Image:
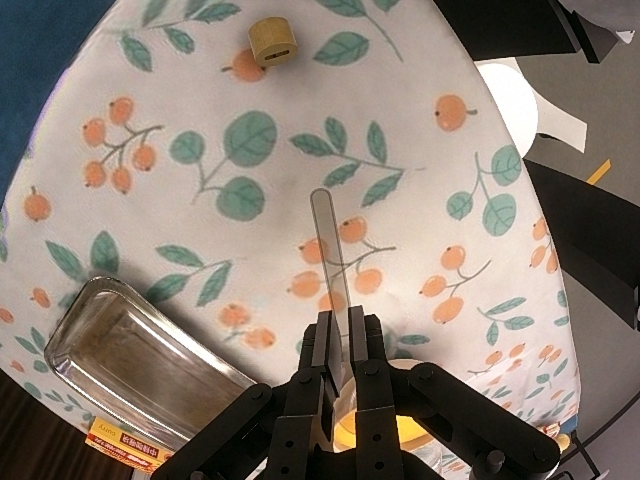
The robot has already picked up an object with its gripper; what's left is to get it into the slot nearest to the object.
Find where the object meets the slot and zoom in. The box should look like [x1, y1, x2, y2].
[150, 0, 460, 310]
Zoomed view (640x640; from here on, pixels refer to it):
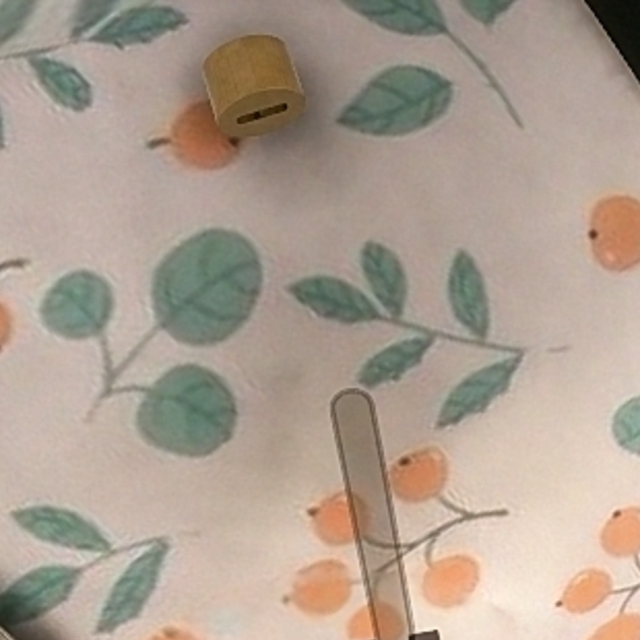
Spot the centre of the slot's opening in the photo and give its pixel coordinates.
(262, 114)
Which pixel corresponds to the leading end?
(348, 388)
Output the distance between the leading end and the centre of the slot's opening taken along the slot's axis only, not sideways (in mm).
72.2 mm
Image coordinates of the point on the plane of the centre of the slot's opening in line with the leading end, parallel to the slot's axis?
(267, 125)
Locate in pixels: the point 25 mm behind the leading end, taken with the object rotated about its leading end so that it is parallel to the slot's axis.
(378, 489)
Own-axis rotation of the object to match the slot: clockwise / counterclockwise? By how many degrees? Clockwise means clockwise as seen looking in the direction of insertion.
counterclockwise, 8°
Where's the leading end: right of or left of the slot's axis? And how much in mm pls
right, 0.4 mm
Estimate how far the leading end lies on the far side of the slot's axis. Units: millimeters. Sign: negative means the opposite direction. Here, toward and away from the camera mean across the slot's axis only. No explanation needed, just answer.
6.6
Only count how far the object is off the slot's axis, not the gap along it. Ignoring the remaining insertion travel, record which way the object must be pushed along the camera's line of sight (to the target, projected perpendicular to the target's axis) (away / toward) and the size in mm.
Toward, 6.6 mm
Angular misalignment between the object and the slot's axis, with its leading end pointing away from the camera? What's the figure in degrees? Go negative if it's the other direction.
7
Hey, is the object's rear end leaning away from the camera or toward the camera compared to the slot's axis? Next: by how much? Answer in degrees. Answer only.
toward, 7°
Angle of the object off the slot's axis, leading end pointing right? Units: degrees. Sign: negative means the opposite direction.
6
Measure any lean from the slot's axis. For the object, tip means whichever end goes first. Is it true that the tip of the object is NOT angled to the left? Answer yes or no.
yes
